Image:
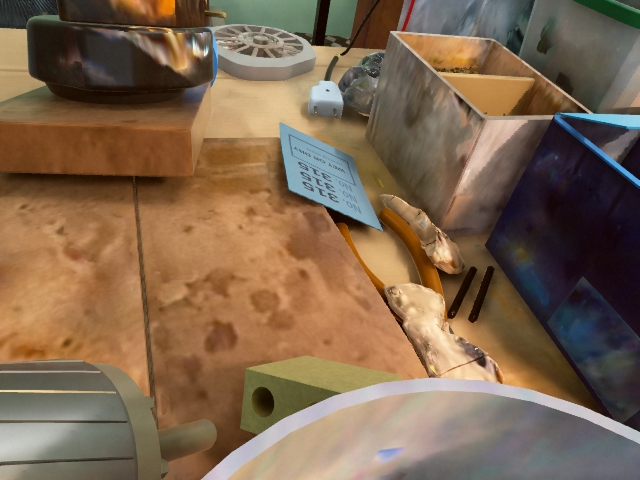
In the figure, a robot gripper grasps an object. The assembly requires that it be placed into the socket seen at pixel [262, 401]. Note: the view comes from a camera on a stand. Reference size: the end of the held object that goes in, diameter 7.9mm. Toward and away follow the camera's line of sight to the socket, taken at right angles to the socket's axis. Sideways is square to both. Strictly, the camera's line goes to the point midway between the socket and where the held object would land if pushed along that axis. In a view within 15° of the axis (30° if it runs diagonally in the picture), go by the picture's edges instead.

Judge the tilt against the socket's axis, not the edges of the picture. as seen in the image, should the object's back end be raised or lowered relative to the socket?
it should be lowered.

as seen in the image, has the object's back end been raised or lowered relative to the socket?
it's been raised.

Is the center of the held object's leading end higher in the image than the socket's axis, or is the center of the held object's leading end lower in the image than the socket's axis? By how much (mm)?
Lower, 3.5 mm

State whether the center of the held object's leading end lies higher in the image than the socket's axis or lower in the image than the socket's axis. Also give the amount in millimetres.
Lower, 3.5 mm

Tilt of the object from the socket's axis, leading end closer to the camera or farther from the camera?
Farther

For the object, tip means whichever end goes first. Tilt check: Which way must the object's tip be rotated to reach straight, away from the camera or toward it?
The tip must be rotated 3° toward the camera.

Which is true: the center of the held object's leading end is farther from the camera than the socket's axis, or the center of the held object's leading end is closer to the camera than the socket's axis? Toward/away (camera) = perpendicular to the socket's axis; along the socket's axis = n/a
Farther

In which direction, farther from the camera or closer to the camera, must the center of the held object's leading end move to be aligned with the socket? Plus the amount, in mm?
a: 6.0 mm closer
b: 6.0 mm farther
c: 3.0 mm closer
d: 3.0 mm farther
a
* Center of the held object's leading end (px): (207,433)
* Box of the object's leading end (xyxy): [197, 418, 218, 449]
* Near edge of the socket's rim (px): (273,398)
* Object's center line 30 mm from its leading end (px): (110,460)
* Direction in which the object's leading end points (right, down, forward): [0.51, 0.17, 0.85]
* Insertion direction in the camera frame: [0.53, 0.10, 0.84]
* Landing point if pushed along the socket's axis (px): (251,418)
